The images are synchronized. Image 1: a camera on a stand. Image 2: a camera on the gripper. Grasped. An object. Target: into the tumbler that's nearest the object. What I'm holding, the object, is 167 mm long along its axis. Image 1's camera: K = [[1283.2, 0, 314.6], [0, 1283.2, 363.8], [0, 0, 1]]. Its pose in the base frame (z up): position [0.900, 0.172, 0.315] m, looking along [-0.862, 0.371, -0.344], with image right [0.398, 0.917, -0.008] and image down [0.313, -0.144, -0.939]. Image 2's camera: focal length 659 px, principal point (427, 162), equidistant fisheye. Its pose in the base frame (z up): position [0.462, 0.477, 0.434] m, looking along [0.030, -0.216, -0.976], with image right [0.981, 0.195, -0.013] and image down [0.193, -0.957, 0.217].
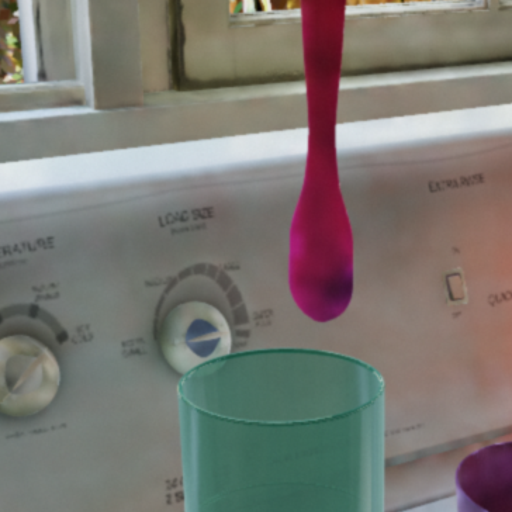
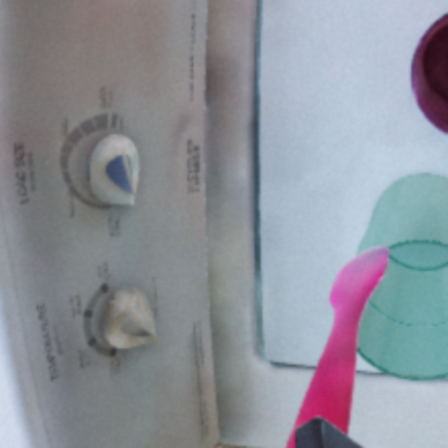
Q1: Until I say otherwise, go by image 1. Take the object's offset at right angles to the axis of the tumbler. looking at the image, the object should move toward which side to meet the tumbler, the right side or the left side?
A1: the left side

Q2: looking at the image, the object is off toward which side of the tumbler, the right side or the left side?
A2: the right side

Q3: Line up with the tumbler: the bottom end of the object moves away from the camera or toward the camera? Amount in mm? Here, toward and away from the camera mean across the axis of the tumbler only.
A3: toward, 40 mm

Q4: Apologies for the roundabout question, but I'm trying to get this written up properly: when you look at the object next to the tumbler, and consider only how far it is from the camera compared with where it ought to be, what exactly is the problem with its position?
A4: It's too far from the camera

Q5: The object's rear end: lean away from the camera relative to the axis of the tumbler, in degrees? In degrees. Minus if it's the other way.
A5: 0

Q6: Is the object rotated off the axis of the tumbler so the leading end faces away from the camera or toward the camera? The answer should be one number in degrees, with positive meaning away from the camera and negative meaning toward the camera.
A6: 0

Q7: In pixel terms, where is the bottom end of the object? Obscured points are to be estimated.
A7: (320, 320)

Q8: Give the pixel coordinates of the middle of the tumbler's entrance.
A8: (281, 383)

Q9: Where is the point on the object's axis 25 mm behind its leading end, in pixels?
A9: (320, 260)

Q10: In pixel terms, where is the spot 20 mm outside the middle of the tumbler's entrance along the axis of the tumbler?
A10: (280, 333)

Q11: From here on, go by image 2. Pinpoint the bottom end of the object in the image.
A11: (364, 253)

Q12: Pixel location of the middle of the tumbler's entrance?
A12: (420, 313)

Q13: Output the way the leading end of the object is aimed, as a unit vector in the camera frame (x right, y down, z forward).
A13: [0.00, -0.21, 0.98]

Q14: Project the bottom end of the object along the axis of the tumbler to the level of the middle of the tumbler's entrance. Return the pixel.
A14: (367, 245)

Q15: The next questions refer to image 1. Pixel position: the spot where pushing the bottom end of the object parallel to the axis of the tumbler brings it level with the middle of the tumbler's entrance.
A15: (320, 347)
